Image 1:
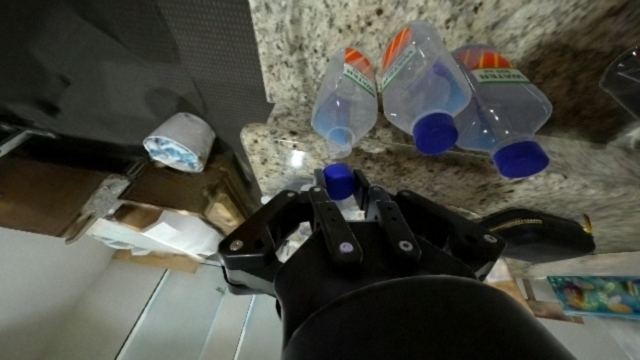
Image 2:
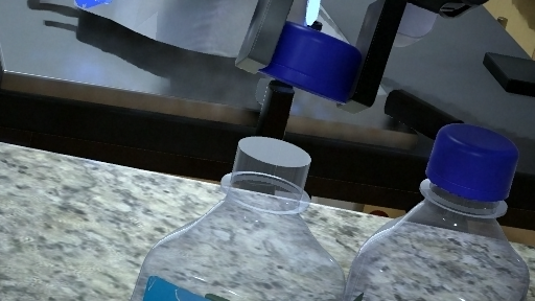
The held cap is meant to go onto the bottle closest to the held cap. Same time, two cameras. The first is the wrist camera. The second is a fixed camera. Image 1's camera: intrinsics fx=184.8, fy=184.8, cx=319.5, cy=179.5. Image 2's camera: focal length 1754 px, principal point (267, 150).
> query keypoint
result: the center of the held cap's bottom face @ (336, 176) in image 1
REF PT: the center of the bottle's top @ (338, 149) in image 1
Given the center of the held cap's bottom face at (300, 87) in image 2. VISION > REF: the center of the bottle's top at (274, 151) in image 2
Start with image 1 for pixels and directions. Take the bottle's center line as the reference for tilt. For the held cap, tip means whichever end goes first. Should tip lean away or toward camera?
toward
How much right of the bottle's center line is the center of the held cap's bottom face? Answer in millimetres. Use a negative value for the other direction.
1.0
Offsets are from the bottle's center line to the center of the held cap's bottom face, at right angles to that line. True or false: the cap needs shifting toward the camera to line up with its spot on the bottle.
True
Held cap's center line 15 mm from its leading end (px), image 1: (338, 187)
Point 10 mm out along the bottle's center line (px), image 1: (337, 157)
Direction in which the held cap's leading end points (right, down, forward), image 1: [-0.06, -0.62, 0.78]
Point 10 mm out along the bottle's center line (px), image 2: (281, 123)
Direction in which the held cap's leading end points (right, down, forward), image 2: [-0.36, 0.93, 0.01]
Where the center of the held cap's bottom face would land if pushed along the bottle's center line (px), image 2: (281, 162)
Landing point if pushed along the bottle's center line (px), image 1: (338, 156)
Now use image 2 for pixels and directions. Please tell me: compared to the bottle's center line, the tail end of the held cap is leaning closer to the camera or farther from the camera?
Farther
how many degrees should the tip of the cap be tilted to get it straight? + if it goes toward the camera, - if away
-19°
